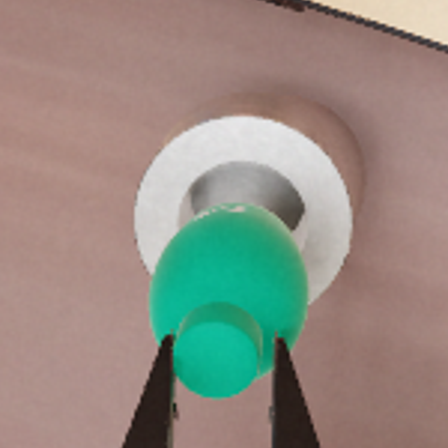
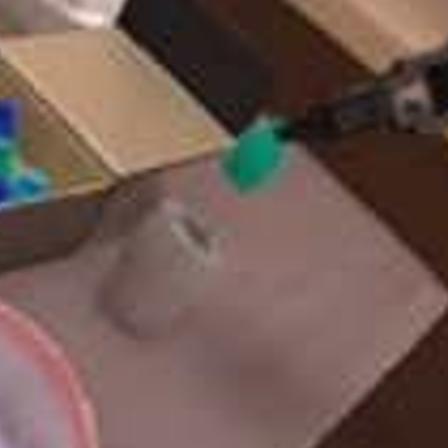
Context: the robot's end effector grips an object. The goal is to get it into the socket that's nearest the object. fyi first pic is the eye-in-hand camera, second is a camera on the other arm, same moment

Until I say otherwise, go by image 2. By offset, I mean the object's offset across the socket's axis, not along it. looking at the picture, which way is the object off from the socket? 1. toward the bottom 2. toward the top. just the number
2
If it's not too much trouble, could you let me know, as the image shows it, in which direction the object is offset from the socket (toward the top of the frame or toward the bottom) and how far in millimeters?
Toward the top of the frame, 4.7 mm
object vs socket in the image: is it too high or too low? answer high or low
high
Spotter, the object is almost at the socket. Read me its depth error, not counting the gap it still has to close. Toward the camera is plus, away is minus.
-1.2 mm
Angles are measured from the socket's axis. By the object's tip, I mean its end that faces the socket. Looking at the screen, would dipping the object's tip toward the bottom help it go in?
Yes
